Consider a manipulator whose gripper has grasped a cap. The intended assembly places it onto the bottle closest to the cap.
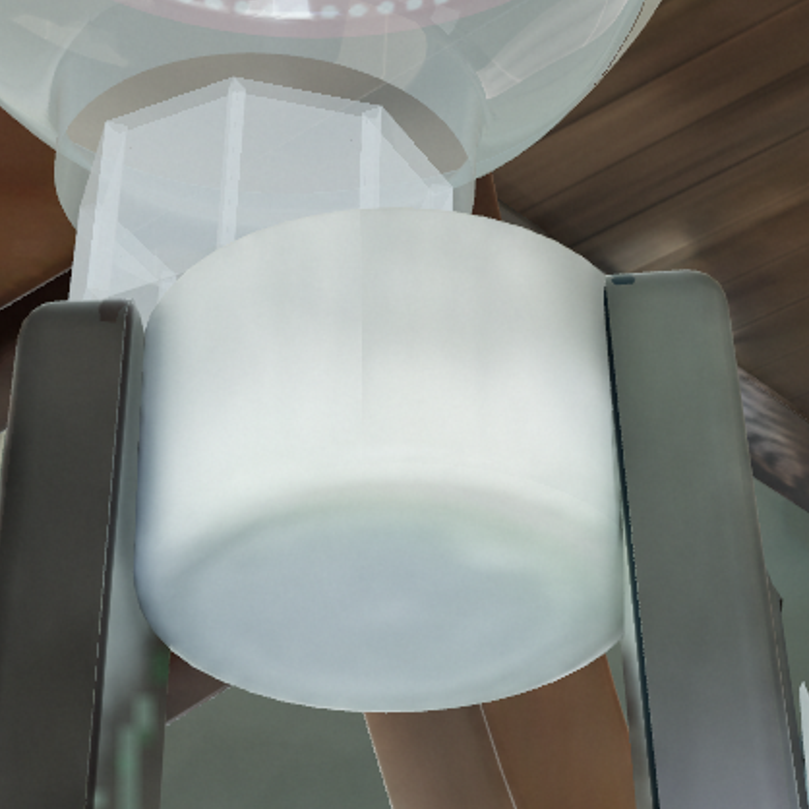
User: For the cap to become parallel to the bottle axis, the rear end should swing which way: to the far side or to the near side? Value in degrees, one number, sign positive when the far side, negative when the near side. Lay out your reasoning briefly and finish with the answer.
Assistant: If it were straight, the cap would be seen about 57° from end-on
It's seen about 56° from end-on
Its rear end leans 57 - 56 = 1° to the near side, so its leading end points to the far side
=> +1

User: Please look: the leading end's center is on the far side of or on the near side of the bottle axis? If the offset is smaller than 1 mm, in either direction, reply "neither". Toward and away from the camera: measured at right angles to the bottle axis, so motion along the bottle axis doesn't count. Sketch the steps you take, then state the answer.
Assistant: Leading end at [392, 357], bottle at [253, 361]
Gap along the axis ≈ 3.3 mm
Pushed straight on, it lands at [393, 311]
Its miss has a component of 54.8 px to the near side
Scale that way ≈ 9.01 px/mm
Offset = 54.8 / 9.01 = 6.1 mm
=> Near side

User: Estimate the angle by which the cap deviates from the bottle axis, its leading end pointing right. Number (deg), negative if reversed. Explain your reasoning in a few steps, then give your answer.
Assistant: Leading end at [392, 357]
10 mm back along its center line: [394, 500]
If it were straight, that would be at [389, 502]
The difference has a component of 4.7 px right
At about 17.35 px/mm, that's 4.7 / 17.35 = 0.3 mm
Its rear end leans asin(0.3 / 10) = 2° that way, so its leading end points left
=> -2
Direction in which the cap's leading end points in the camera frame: [-0.03, -0.79, 0.61]
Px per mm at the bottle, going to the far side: 8.7
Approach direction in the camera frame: [-0.01, -0.80, 0.59]
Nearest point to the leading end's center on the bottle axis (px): [250, 406]
